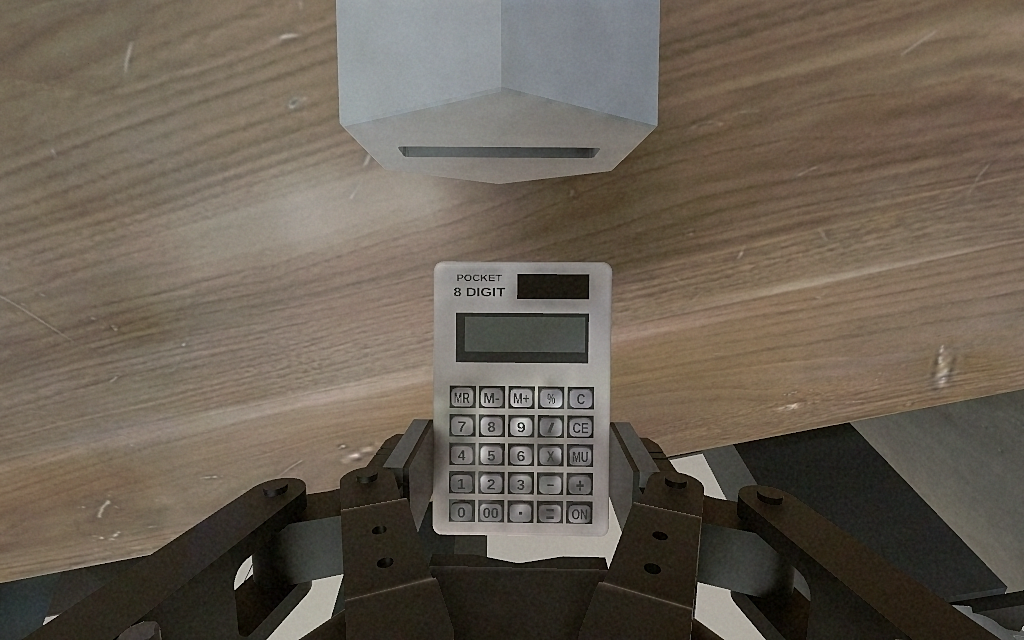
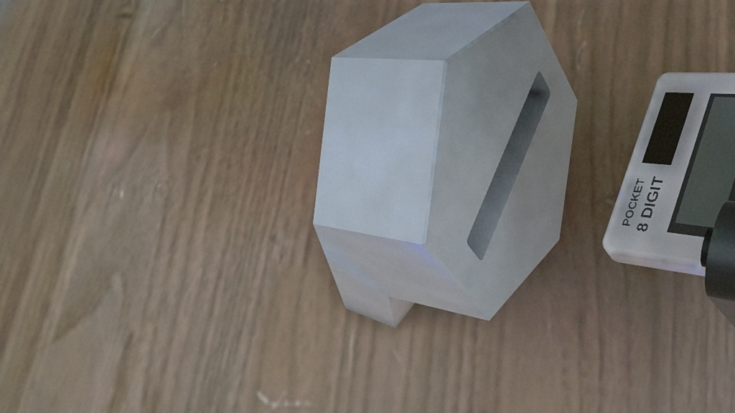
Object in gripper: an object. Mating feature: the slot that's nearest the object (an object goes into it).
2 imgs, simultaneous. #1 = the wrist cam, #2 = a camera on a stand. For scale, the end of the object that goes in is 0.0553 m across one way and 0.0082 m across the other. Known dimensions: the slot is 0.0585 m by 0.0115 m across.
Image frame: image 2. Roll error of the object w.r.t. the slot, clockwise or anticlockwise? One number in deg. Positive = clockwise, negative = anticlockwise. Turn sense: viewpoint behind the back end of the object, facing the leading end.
-3.0
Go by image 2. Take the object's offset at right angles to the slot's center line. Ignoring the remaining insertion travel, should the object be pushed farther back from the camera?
No.
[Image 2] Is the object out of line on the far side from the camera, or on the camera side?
On the far side from the camera, 8.3 mm.
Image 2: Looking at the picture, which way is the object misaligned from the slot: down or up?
Up
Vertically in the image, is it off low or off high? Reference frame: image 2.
High
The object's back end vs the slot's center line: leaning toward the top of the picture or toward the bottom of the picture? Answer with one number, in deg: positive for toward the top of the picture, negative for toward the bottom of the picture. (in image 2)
1.4
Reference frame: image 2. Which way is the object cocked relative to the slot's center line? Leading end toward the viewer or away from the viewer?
away
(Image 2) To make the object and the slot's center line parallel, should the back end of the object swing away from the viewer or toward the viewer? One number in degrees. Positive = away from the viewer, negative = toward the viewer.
3.7
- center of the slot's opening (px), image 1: (499, 152)
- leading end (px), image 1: (522, 262)
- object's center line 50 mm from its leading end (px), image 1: (521, 420)
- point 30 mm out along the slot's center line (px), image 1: (500, 253)
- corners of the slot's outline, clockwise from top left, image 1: (396, 146), (601, 147), (593, 158), (404, 157)
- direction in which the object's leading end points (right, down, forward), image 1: [0.01, -1.00, -0.01]
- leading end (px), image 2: (634, 163)
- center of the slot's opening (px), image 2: (510, 163)
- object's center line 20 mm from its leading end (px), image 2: (710, 169)
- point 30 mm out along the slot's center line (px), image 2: (612, 174)
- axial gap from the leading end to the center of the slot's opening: 32.4 mm
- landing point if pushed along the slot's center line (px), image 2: (525, 152)
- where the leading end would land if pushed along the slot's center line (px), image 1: (522, 157)
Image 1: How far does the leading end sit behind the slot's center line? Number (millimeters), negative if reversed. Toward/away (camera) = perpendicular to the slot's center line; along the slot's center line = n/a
5.6
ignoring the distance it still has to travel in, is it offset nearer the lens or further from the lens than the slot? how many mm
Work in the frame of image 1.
further from the lens, 5.6 mm
